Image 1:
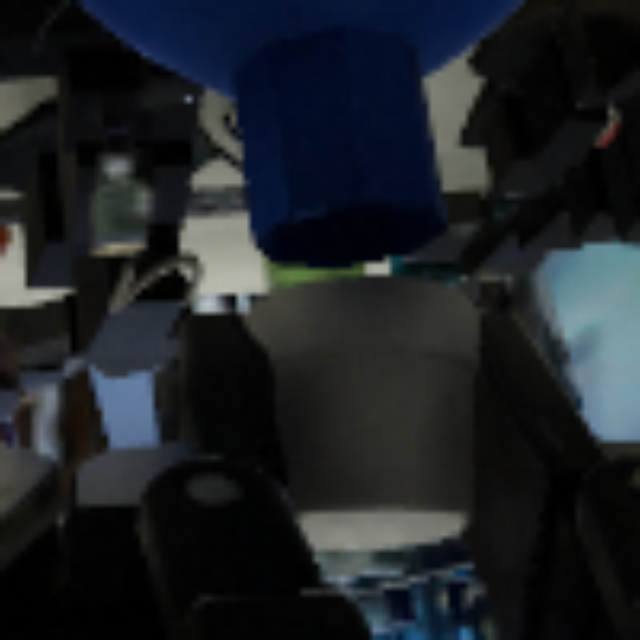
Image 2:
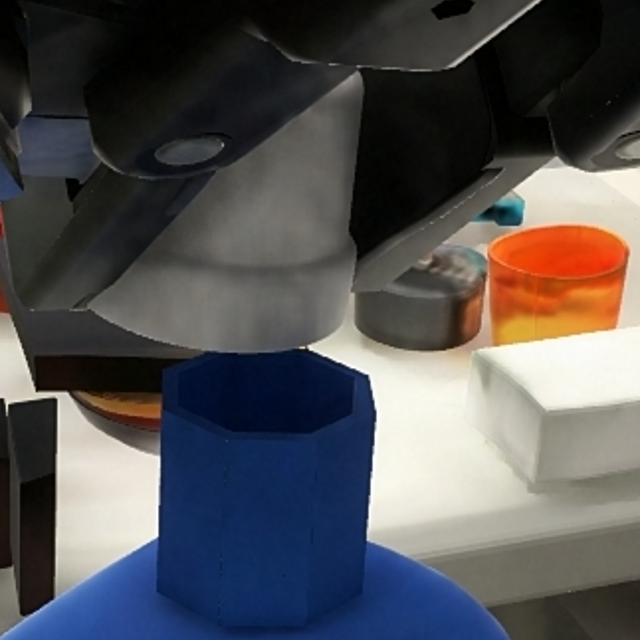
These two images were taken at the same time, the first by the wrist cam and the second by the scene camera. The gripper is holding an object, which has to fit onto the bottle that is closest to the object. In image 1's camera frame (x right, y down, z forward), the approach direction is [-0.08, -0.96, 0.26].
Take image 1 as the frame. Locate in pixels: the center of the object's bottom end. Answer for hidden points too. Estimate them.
[358, 318]
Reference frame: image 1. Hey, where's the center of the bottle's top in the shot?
[351, 236]
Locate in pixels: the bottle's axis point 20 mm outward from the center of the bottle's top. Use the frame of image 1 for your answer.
[377, 428]
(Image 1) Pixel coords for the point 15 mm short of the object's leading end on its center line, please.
[365, 455]
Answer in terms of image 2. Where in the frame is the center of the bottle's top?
[268, 391]
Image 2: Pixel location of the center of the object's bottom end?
[209, 294]
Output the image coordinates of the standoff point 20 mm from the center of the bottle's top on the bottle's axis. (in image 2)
[280, 180]
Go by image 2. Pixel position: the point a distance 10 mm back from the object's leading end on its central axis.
[224, 192]
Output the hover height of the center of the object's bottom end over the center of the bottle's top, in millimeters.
5.5
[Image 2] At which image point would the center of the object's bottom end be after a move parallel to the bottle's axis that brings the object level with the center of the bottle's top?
[207, 348]
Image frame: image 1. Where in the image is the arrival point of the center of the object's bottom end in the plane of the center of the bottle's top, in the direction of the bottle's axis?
[351, 268]
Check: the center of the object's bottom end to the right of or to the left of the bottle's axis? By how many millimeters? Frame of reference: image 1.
0.5 mm left
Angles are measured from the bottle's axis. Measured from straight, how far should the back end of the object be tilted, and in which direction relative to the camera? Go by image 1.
3°, away from the camera
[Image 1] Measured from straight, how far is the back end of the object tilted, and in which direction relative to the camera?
3°, toward the camera
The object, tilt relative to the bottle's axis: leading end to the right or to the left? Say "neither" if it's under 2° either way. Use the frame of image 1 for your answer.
right
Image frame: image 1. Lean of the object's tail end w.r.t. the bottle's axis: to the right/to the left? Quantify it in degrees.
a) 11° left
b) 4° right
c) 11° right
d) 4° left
d
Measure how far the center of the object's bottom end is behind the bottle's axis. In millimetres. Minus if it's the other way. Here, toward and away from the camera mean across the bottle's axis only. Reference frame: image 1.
10.2
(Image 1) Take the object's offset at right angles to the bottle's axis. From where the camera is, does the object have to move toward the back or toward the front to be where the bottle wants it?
front
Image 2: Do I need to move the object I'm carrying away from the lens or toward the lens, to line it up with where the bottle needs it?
I need to move it toward the lens.
